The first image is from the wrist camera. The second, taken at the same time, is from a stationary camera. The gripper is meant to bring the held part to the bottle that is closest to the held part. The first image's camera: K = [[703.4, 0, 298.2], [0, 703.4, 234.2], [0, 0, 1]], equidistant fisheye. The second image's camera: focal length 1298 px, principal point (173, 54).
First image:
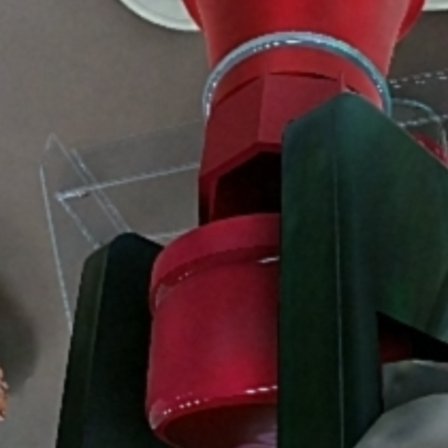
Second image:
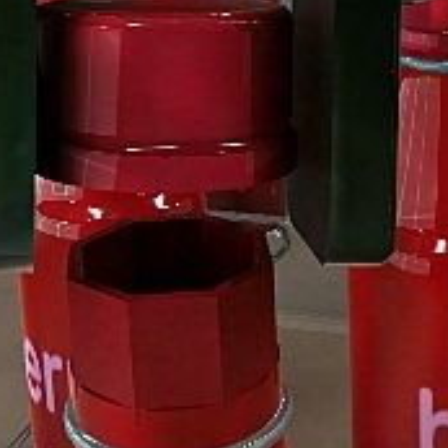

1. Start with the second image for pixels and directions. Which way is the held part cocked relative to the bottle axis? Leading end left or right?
Left

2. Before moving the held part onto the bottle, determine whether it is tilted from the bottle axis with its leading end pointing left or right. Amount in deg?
Left, 4°
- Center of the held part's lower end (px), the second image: (161, 162)
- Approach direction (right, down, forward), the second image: [0.06, 0.96, 0.26]
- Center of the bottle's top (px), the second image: (168, 254)
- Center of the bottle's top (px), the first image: (290, 213)
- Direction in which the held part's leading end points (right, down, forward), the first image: [0.00, -0.85, 0.52]
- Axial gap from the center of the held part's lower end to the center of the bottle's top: 11 mm
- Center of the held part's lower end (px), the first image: (284, 285)

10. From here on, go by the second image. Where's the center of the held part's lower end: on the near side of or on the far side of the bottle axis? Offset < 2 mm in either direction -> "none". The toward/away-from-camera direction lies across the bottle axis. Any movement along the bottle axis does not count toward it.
none
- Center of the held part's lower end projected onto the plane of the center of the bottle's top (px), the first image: (289, 210)
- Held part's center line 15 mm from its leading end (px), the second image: (162, 23)
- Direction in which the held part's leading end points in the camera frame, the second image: [-0.01, 0.99, 0.12]

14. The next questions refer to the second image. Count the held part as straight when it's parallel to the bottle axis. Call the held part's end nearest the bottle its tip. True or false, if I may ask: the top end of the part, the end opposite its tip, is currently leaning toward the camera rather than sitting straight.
False

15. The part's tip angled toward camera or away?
toward
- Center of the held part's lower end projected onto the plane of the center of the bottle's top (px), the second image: (167, 256)

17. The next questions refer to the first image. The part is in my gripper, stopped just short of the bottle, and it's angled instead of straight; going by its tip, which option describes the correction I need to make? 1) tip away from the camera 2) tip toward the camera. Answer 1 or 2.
1
